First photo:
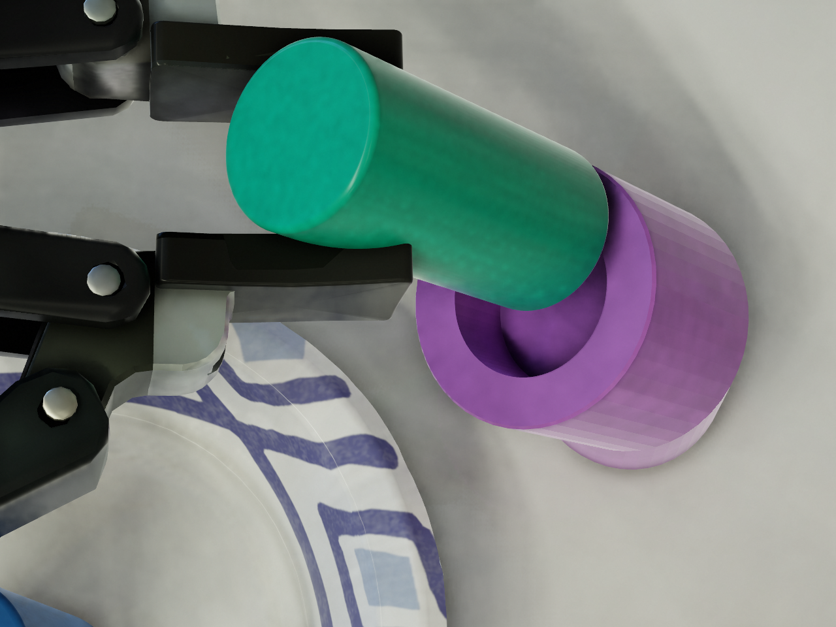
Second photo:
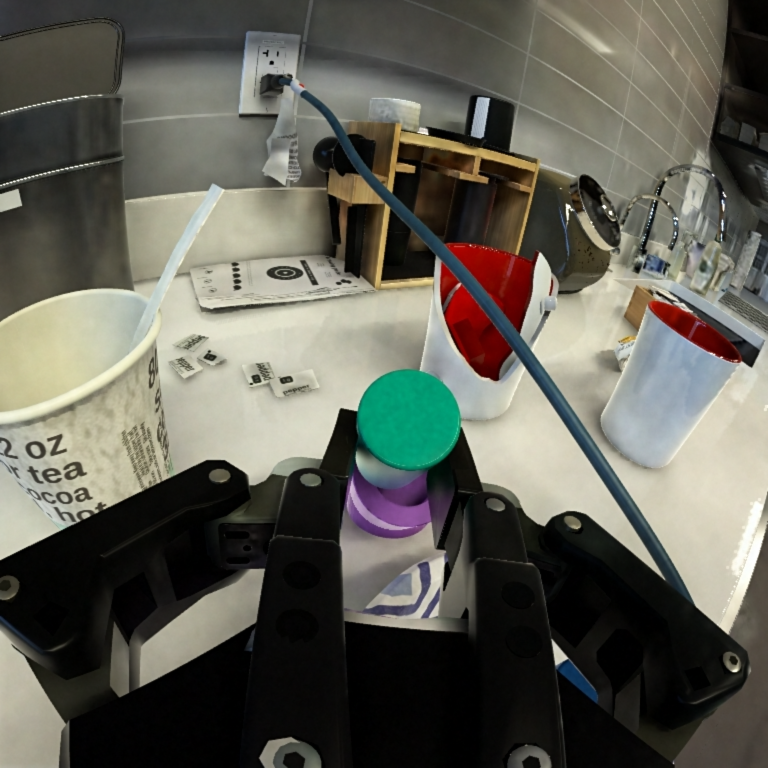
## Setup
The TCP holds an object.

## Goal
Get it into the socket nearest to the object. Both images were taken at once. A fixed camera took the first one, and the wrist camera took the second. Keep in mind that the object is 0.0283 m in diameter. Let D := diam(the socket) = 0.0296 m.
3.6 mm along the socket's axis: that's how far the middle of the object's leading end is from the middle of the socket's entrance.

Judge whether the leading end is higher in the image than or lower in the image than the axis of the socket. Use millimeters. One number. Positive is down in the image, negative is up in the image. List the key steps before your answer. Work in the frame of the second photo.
Leading end at [389, 455], socket at [407, 471]
Gap along the axis ≈ 3.6 mm
Pushed straight in, it lands at [388, 457]
Its miss has a component of 14.0 px up in the image
Scale that way ≈ 2.3 px/mm
Offset = 14.0 / 2.3 = 6.1 mm
So: -6.1
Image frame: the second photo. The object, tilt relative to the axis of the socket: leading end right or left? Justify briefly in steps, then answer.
Leading end at [389, 455]
50 mm back along its center line: [405, 426]
If it were straight, that would be at [411, 418]
The difference has a component of 6.2 px left
At about 3.36 px/mm, that's 6.2 / 3.36 = 1.8 mm
Its back end leans asin(1.8 / 50) = 2° that way, so its leading end points right
So: right
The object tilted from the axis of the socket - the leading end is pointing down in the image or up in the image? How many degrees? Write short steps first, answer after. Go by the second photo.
Leading end at [389, 455]
50 mm back along its center line: [405, 426]
If it were straight, that would be at [411, 418]
The difference has a component of 8.8 px down in the image
At about 3.25 px/mm, that's 8.8 / 3.25 = 2.7 mm
Its back end leans asin(2.7 / 50) = 3° that way, so its leading end points up in the image
So: up, 3°
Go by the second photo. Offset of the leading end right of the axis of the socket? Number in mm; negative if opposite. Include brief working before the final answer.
Leading end at [389, 455], socket at [407, 471]
Gap along the axis ≈ 3.6 mm
Pushed straight in, it lands at [388, 457]
Its miss has a component of 19.2 px left
Scale that way ≈ 2.33 px/mm
Offset = 19.2 / 2.33 = 8.2 mm
So: -8.2
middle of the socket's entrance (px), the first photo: [528, 290]
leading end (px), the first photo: [538, 228]
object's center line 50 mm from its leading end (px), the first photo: [345, 152]
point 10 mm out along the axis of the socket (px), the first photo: [497, 279]
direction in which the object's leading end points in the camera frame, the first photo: [0.61, 0.18, 0.77]
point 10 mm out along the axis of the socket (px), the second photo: [412, 467]
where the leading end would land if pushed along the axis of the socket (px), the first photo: [548, 232]
